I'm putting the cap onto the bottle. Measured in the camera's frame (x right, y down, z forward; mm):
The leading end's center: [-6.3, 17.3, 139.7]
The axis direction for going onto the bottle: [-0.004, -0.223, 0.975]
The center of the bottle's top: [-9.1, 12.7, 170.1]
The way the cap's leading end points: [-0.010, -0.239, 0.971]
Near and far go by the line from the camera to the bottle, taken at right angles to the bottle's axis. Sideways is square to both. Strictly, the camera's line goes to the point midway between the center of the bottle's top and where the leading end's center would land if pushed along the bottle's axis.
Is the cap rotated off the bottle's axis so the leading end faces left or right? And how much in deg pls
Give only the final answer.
0 degrees
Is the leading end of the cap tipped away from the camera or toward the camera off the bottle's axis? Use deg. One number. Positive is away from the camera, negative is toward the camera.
-1
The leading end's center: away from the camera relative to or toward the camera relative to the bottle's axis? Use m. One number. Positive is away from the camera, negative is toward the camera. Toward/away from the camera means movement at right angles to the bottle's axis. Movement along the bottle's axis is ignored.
-0.0026
